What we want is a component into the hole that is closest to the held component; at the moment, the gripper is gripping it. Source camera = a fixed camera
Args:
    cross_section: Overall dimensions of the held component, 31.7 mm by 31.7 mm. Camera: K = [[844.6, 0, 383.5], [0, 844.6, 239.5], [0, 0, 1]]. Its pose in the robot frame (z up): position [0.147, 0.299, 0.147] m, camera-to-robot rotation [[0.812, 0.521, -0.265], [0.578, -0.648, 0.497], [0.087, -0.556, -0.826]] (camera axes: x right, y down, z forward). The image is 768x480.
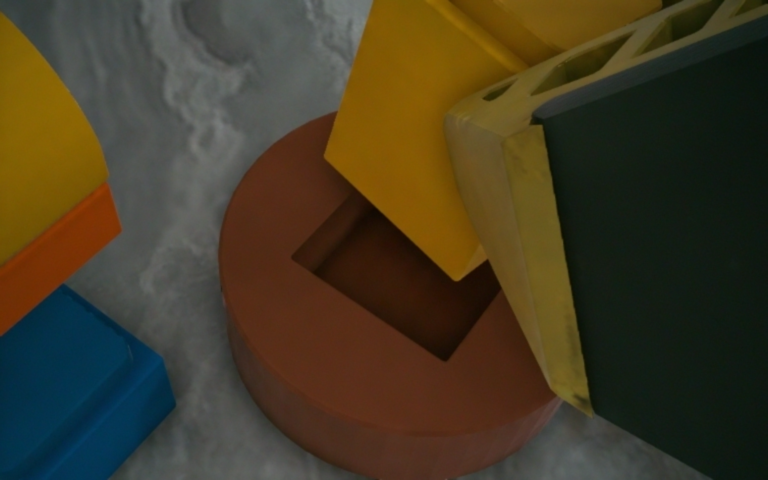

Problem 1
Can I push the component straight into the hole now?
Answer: No. Swing the component's upper end 9.3° left and 7.1° toward the camera, pivoting on its lower end. Twist it 9.5° counterclockwise, as seen from its upper end. Move the component 2.2 mm left and 9.1 mm toward the camera. Then slide it straight in.

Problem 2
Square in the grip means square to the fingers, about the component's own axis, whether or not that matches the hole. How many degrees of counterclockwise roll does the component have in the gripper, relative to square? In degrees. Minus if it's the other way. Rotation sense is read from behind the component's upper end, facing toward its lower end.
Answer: -9.3

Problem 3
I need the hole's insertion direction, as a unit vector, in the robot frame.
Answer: [0.00, 0.00, -1.00]

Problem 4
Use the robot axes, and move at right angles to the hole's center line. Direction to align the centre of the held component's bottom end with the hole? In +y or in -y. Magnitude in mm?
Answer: 9.2 mm -y

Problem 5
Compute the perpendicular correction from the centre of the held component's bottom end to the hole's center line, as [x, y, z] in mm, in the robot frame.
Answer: [1.6, -9.2, 0.0]

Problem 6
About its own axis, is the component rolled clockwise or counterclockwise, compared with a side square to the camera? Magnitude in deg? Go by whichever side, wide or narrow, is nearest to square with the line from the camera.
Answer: 22.7° clockwise

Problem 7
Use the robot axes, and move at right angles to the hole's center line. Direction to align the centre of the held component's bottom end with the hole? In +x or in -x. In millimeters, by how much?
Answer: 1.6 mm +x
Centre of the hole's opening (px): (419, 245)
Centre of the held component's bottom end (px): (447, 179)
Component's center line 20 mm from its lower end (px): (488, 95)
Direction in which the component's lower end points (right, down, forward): [-0.27, 0.61, 0.75]
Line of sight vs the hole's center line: 34.3°
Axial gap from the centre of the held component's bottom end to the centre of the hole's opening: 8.7 mm
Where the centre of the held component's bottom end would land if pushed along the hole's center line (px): (440, 208)
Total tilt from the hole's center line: 11.7°
